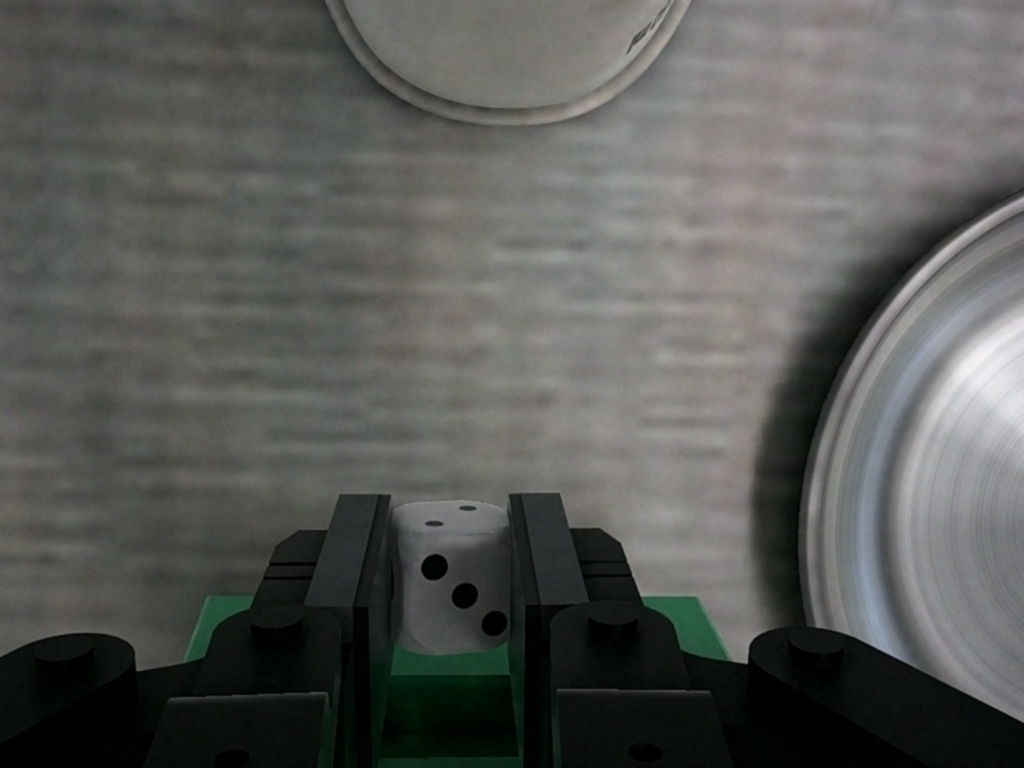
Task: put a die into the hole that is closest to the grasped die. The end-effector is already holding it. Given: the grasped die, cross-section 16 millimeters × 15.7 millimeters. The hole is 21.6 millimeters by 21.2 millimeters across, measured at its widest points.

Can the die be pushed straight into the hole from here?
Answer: Not yet. Tilt the die's rear end 4 deg towards the camera, pivoting on its leading end. Roll it 12 deg clockwise, as seen from its rear end. Then push it straight in.

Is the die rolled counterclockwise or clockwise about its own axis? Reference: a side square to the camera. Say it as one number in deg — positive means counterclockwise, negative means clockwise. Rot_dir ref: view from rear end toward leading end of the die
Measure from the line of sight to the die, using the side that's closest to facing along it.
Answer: 14

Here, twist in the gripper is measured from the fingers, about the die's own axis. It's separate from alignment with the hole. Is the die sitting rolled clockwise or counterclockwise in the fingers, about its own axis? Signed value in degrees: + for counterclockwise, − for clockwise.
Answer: 14

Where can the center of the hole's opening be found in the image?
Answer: (448, 713)

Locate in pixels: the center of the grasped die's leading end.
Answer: (448, 632)

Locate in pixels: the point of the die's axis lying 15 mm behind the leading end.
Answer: (451, 523)

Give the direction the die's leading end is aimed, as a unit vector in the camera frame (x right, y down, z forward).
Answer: [-0.04, 0.98, 0.18]

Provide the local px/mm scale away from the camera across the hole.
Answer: 3.9

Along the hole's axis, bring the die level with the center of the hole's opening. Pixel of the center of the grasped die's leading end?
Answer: (445, 715)

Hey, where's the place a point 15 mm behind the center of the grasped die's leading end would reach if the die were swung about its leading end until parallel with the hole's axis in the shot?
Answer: (451, 526)
